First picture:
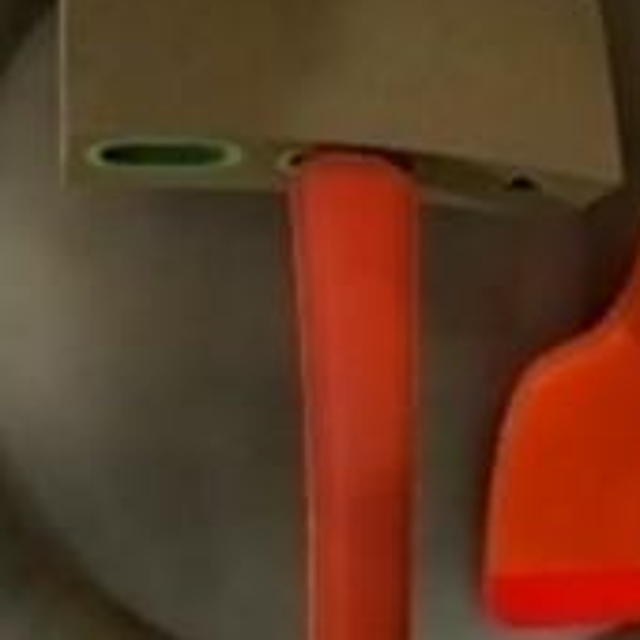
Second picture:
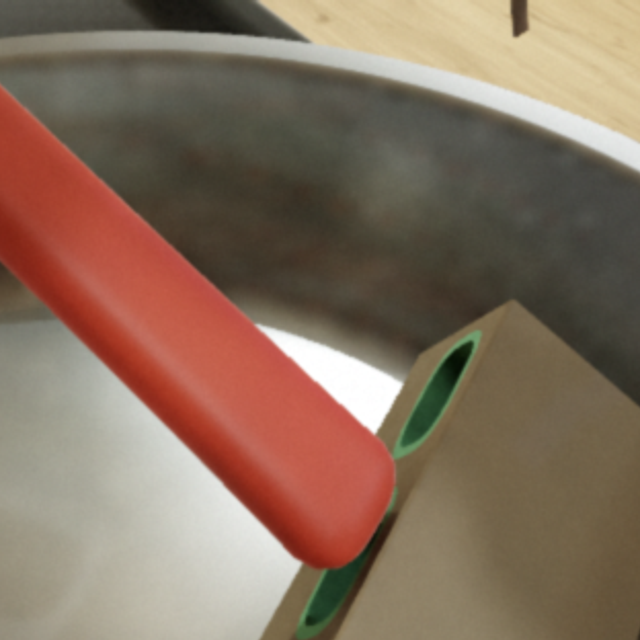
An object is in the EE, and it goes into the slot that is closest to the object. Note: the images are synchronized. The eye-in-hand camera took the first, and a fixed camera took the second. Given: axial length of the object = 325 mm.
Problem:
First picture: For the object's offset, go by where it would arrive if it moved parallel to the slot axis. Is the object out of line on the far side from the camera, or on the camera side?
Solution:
On the camera side, 7 mm.
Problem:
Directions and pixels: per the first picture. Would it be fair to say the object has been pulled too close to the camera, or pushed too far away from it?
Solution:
pulled
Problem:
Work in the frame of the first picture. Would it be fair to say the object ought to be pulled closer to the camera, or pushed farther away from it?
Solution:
pushed
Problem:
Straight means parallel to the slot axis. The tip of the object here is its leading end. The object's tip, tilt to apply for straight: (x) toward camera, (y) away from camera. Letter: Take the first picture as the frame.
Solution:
x
